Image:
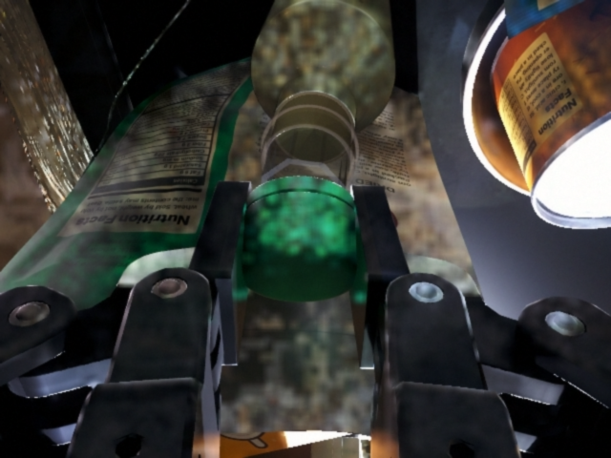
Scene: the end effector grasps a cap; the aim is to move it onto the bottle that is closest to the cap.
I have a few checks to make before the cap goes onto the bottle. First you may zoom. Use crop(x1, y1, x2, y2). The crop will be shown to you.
crop(200, 160, 380, 340)
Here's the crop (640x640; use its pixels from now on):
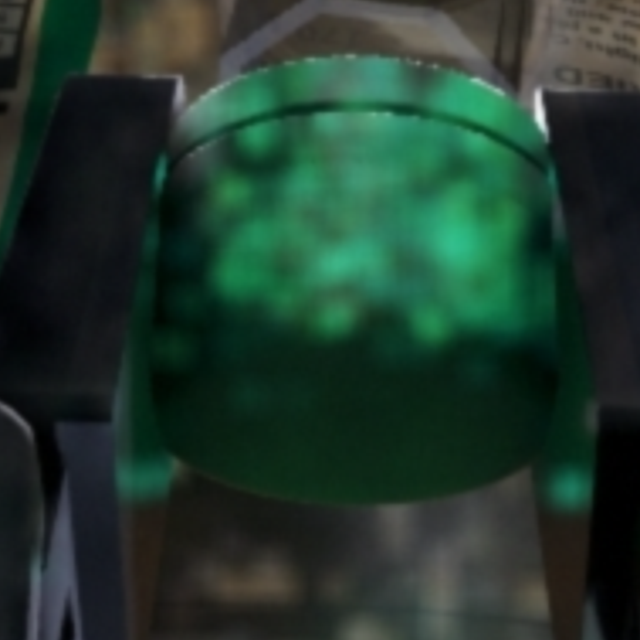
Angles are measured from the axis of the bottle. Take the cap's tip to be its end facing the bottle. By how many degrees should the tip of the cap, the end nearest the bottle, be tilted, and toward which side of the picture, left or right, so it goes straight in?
7° to the right
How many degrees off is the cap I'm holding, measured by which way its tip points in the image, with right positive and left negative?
-7°
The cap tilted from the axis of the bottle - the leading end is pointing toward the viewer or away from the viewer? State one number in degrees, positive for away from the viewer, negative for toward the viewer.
-17
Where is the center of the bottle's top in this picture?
[364, 126]
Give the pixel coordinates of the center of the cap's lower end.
[358, 175]
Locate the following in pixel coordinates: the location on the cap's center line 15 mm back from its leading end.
[354, 388]
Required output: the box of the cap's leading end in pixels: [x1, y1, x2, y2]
[160, 54, 556, 275]
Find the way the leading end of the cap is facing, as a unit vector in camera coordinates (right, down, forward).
[0.01, -0.85, 0.52]
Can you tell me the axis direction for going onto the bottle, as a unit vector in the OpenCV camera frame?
[0.10, -0.66, 0.75]
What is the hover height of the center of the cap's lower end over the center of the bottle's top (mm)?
5.1 mm
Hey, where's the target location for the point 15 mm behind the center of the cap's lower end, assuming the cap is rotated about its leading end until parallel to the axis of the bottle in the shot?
[331, 341]
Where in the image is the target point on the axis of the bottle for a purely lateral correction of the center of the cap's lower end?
[356, 174]
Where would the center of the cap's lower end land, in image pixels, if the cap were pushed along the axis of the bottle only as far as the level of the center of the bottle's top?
[366, 126]
